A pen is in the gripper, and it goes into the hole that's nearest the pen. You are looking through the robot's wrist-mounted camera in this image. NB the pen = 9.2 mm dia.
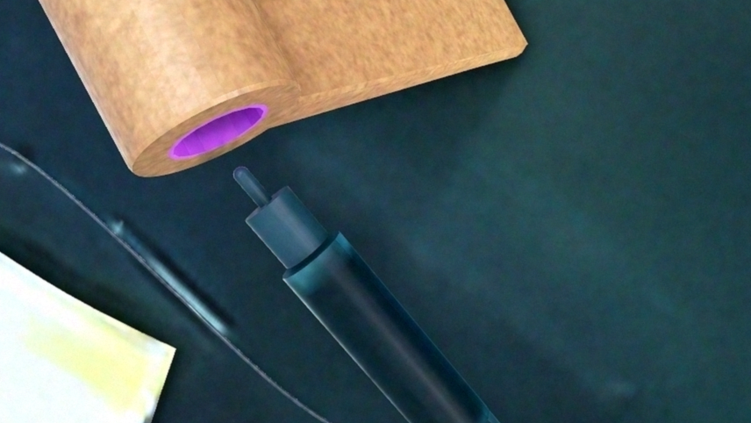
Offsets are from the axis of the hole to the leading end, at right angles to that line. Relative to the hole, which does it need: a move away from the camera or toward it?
toward
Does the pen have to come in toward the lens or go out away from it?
in
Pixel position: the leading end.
[236, 168]
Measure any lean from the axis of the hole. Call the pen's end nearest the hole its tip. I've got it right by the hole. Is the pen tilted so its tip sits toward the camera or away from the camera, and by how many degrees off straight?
Tip toward the camera, 14°
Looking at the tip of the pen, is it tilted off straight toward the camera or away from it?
Toward
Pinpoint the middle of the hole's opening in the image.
[219, 132]
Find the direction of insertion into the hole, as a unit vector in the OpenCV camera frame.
[-0.48, -0.88, 0.02]
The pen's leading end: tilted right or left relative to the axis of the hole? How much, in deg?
Left, 13 degrees
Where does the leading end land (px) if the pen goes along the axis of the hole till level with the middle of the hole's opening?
[219, 137]
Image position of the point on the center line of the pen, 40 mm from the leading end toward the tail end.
[437, 401]
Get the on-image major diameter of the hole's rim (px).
100 px
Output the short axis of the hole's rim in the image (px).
25 px
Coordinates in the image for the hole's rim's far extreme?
[224, 143]
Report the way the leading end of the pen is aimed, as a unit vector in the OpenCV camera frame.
[-0.61, -0.75, -0.26]
